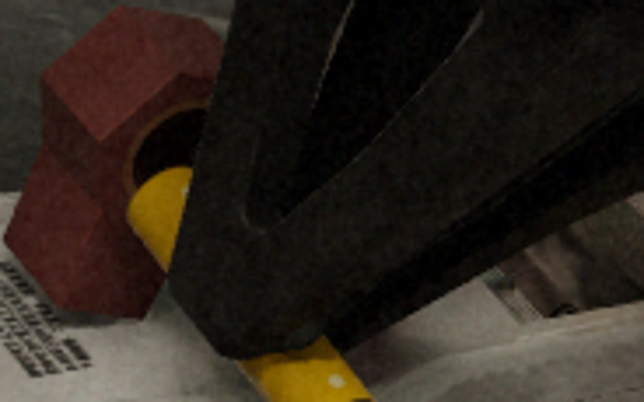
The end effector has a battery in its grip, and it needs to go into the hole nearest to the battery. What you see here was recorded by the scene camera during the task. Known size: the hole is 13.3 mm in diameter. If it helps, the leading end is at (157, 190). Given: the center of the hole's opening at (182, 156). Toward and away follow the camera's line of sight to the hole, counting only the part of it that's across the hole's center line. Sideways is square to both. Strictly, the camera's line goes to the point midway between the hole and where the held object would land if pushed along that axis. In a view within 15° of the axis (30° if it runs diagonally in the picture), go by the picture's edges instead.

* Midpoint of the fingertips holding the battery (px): (264, 309)
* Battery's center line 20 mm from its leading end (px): (244, 303)
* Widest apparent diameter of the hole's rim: 112 px
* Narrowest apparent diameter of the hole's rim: 79 px
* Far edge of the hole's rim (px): (208, 185)
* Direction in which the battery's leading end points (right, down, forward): [-0.50, -0.67, 0.55]
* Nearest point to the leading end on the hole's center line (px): (194, 170)
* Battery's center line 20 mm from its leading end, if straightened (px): (238, 282)
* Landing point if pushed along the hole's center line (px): (145, 176)
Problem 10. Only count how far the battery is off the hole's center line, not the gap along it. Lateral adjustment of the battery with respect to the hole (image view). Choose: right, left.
Right
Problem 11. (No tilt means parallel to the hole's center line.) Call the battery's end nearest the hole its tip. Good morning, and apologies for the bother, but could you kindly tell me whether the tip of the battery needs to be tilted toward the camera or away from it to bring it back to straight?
Away
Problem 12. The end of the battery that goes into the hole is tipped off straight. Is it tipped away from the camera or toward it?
toward
